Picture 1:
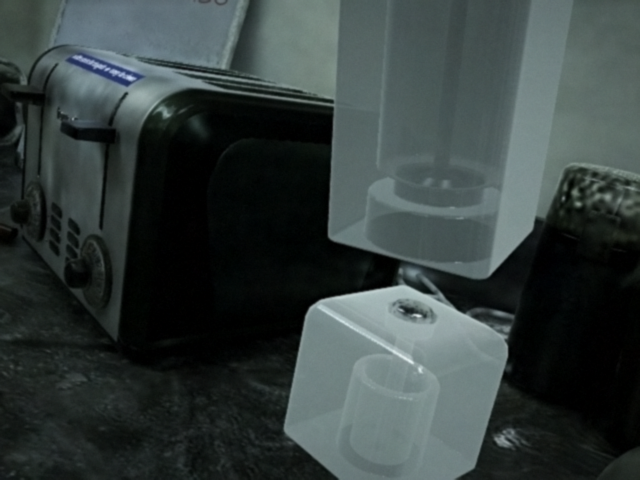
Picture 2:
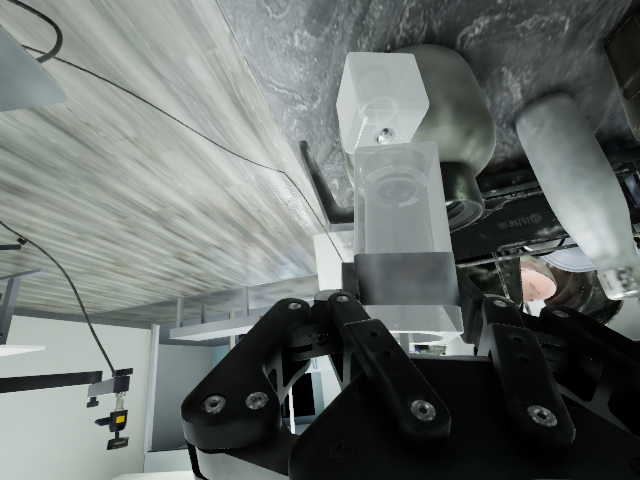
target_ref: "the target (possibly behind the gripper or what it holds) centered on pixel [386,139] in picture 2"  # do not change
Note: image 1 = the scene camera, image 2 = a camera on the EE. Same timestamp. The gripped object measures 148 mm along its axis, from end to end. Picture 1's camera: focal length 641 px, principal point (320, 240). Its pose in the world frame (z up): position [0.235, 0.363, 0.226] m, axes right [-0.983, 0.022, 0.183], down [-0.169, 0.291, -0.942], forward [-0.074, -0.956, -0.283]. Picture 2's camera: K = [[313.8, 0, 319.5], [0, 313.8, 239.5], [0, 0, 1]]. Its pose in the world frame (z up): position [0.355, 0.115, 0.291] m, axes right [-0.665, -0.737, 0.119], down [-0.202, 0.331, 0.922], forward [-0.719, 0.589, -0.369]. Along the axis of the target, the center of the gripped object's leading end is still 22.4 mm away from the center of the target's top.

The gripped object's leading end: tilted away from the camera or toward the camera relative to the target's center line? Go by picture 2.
Away
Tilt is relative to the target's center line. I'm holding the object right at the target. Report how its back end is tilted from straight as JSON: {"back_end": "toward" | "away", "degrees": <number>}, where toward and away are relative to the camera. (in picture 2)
{"back_end": "toward", "degrees": 6}
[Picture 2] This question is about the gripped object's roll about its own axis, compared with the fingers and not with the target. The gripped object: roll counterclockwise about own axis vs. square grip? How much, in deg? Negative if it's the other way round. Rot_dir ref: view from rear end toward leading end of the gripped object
7
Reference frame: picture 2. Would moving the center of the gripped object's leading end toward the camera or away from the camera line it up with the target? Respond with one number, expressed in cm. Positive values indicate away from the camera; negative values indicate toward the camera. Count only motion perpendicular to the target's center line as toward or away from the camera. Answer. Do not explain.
-0.1
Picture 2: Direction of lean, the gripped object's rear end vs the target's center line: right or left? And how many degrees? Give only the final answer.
Left, 8°
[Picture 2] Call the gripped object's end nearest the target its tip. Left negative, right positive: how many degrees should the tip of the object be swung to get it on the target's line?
-8°
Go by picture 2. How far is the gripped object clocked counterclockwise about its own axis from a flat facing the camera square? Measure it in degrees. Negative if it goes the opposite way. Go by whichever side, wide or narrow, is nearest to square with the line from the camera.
-5
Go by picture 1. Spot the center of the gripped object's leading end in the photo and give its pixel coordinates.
(433, 234)
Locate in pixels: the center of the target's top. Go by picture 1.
(414, 303)
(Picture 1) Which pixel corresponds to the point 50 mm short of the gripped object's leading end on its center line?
(453, 59)
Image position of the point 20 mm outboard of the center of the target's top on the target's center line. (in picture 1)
(429, 241)
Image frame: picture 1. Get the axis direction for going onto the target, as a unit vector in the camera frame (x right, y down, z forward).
[-0.18, 0.94, 0.28]
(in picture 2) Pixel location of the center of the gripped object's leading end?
(392, 168)
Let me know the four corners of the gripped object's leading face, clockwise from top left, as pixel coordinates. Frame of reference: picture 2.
(353, 146), (437, 139), (426, 187), (358, 191)
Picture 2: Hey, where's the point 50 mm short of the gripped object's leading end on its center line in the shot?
(397, 239)
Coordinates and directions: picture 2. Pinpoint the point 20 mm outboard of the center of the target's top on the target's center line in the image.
(392, 164)
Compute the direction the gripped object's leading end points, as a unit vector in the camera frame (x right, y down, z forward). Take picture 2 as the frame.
[0.04, -0.91, 0.42]
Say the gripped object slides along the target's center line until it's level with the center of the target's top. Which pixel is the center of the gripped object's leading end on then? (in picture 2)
(386, 140)
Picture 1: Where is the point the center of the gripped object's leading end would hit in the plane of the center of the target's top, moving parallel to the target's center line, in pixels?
(416, 304)
